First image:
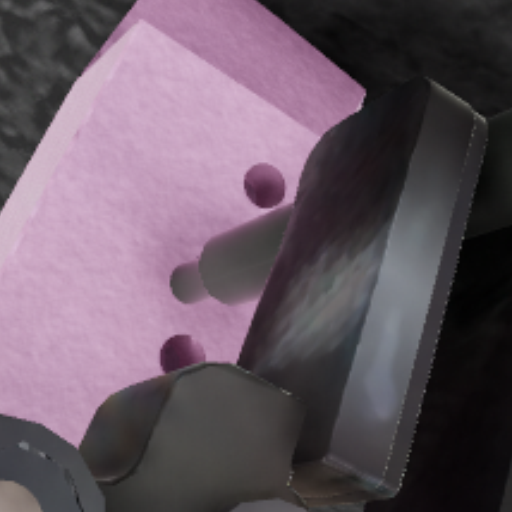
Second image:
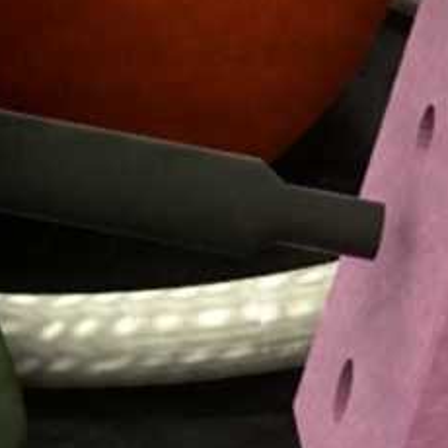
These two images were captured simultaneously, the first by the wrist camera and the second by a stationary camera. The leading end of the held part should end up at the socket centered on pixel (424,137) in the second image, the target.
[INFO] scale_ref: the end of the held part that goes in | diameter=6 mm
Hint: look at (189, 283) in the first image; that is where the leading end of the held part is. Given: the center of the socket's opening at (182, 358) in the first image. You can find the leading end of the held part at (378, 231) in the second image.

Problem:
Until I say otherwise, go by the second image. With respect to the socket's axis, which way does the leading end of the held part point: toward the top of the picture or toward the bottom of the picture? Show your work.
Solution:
Leading end at (378, 231)
30 mm back along its center line: (86, 177)
If it were straight, that would be at (90, 167)
The difference has a component of 10.8 px toward the bottom of the picture
At about 10.03 px/mm, that's 10.8 / 10.03 = 1.1 mm
Its tail end leans asin(1.1 / 30) = 2° that way, so its leading end points toward the top of the picture
Final answer: Up
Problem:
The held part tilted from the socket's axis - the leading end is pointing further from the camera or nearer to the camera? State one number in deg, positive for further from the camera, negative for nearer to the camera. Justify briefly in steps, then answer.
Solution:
Leading end at (378, 231)
30 mm back along its center line: (86, 177)
If it were straight, that would be at (90, 167)
The difference has a component of 2.9 px further from the camera
At about 1.55 px/mm, that's 2.9 / 1.55 = 1.9 mm
Its tail end leans asin(1.9 / 30) = 4° that way, so its leading end points nearer to the camera
Final answer: -4
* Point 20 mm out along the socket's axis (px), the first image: (242, 347)
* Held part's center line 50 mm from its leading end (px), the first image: (402, 208)
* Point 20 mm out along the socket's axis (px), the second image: (234, 94)
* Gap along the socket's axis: 2.7 mm
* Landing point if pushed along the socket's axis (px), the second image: (403, 237)
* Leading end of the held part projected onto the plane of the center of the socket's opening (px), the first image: (182, 286)
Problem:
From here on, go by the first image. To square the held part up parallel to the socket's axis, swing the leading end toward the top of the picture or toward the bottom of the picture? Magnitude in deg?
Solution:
Up, 1 degree
